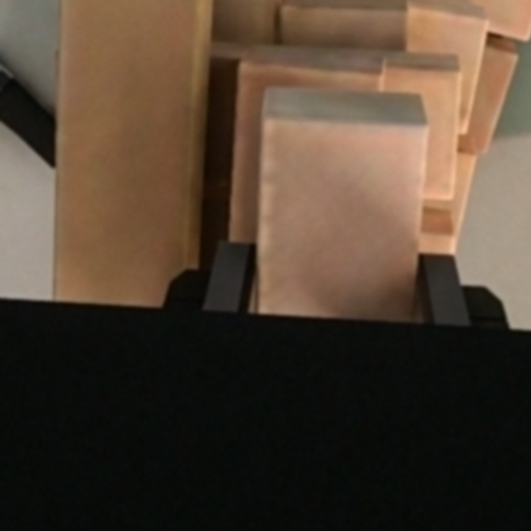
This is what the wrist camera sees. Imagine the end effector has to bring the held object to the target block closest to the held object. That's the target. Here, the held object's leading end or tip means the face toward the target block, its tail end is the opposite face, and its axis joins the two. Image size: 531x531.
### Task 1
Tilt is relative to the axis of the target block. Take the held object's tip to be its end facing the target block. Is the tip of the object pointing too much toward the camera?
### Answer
Yes
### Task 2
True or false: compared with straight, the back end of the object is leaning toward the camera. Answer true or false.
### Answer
false
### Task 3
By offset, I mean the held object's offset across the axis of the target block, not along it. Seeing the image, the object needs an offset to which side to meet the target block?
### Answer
The left
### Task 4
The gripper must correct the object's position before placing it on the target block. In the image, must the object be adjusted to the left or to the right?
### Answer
To the left
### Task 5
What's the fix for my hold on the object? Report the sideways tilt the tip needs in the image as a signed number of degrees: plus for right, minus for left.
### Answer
4.7°
